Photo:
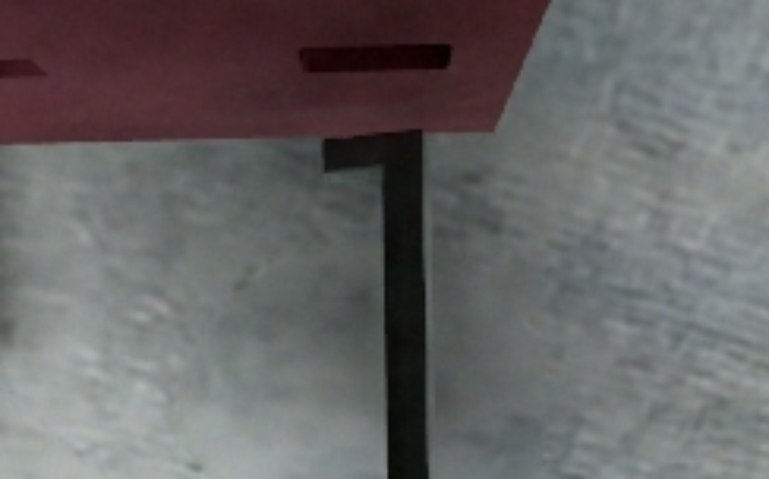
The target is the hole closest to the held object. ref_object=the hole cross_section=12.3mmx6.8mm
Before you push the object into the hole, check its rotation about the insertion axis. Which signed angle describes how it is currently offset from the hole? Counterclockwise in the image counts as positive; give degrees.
+14°
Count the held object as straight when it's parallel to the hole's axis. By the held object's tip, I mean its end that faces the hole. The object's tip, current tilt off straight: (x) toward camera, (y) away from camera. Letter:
y
